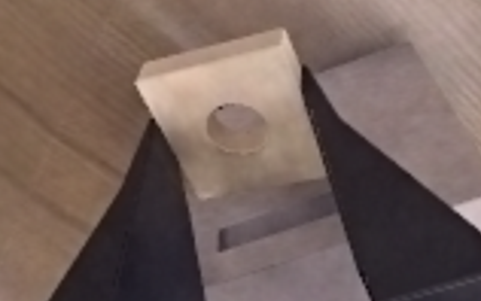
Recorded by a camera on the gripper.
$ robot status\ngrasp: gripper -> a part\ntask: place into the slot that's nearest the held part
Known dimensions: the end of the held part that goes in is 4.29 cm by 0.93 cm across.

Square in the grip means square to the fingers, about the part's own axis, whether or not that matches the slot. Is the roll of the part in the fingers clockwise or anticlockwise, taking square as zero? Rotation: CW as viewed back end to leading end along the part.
Clockwise
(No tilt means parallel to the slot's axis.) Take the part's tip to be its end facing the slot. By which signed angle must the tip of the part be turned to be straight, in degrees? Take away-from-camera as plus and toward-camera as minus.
-4°
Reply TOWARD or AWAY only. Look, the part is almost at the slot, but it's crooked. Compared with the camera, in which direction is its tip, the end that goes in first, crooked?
AWAY
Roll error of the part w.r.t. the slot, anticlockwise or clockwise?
Clockwise
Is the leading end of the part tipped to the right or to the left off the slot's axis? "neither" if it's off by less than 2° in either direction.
neither
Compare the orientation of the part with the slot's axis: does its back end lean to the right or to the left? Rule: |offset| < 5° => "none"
none
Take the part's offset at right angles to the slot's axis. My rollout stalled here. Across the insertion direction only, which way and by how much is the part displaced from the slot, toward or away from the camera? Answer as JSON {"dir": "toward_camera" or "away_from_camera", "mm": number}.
{"dir": "away_from_camera", "mm": 2.1}
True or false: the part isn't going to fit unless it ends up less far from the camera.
True
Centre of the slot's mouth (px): (284,218)
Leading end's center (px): (267,177)
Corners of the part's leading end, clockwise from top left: (205,178), (337,154), (337,177), (199,201)
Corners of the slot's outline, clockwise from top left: (218,229), (350,185), (356,207), (217,253)
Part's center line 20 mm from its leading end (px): (243,126)
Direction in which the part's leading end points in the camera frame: [0.36, 0.84, 0.40]
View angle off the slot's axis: 51°
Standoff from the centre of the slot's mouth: 14.2 mm
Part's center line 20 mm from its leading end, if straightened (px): (241,124)
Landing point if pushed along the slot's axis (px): (284,213)
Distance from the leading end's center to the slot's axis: 2.2 mm
